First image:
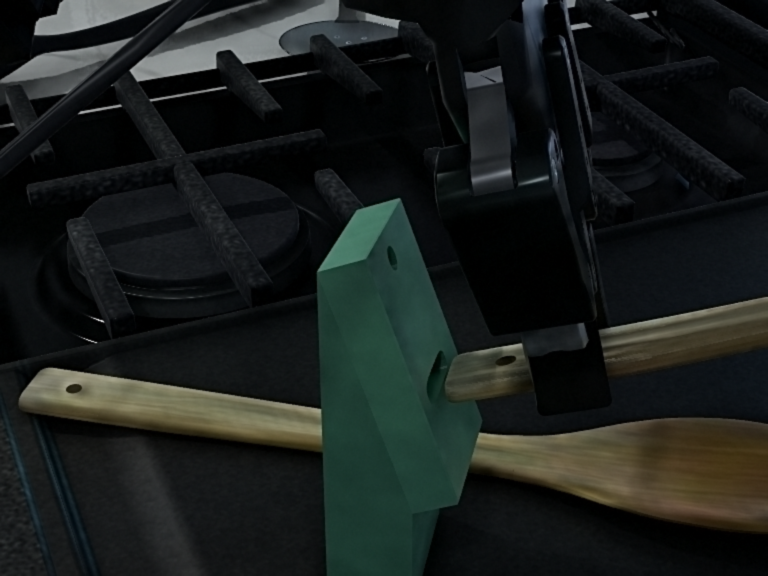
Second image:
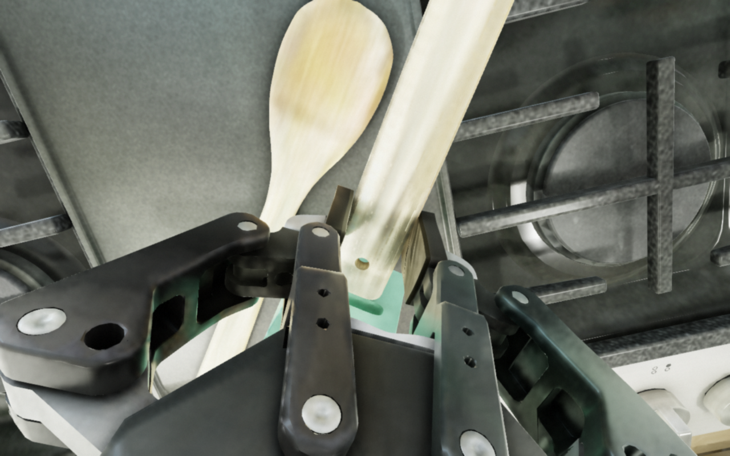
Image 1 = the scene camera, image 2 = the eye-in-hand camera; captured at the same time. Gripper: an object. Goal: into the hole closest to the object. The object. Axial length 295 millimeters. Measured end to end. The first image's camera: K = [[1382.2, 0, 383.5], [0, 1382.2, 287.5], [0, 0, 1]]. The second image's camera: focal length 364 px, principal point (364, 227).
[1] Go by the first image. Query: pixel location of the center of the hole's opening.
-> (436, 376)
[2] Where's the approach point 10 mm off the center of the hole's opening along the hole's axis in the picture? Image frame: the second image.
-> (361, 286)
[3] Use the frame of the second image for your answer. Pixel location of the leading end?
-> (351, 288)
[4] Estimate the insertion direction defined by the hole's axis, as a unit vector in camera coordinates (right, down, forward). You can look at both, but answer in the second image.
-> [-0.30, 0.76, 0.58]
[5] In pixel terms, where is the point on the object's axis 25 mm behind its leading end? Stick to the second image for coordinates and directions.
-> (368, 248)
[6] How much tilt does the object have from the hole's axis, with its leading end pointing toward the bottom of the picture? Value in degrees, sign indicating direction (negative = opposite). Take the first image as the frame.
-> -1
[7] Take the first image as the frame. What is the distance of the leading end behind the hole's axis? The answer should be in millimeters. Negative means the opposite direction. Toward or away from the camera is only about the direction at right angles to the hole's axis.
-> 4
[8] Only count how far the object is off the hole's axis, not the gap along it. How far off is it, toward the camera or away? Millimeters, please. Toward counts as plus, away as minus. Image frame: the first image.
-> -4 mm
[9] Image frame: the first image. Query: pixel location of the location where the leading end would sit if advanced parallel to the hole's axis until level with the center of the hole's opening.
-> (442, 381)
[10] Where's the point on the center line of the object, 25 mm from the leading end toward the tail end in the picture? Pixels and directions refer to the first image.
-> (531, 361)
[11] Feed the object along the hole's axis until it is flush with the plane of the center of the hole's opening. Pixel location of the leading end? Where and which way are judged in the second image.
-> (350, 292)
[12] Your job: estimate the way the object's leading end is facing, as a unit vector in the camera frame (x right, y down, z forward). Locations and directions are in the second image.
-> [-0.30, 0.77, 0.56]
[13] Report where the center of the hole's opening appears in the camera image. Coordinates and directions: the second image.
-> (355, 300)
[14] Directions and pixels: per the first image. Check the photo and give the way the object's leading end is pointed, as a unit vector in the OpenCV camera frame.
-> [-0.93, 0.23, 0.30]
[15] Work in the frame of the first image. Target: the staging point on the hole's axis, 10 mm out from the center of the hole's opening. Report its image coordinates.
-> (468, 369)
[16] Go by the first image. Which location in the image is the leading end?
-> (451, 379)
